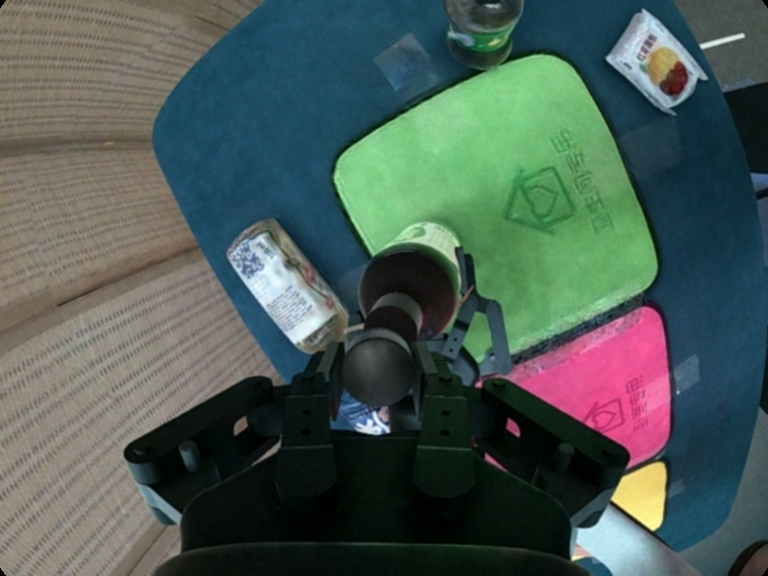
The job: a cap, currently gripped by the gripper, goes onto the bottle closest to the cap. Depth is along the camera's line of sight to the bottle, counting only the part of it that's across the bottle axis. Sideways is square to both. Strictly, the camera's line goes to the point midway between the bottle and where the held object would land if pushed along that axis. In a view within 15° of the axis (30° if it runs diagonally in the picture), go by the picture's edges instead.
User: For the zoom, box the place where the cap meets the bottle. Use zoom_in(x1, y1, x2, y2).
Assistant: zoom_in(310, 300, 450, 440)
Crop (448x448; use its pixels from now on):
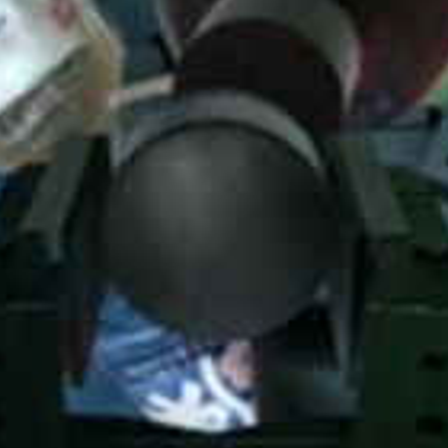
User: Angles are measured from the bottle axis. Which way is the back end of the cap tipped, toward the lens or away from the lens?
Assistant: Toward the lens
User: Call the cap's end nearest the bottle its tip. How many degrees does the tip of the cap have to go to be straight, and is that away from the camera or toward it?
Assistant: 20°, toward the camera
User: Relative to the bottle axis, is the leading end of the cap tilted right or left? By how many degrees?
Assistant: 7 degrees left
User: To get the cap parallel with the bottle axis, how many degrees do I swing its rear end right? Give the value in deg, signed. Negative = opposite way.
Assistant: -7
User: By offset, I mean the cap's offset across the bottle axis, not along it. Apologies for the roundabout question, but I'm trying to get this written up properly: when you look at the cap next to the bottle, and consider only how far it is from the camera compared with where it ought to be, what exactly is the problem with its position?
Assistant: It's too far from the camera
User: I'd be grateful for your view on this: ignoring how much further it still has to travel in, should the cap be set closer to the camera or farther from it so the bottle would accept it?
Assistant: closer
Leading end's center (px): (217, 191)
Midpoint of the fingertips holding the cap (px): (216, 210)
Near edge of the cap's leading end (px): (261, 95)
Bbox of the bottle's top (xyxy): [172, 17, 343, 178]
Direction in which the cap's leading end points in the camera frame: [-0.02, -0.06, 1.00]
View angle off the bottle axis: 29 degrees
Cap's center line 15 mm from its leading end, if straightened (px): (191, 244)
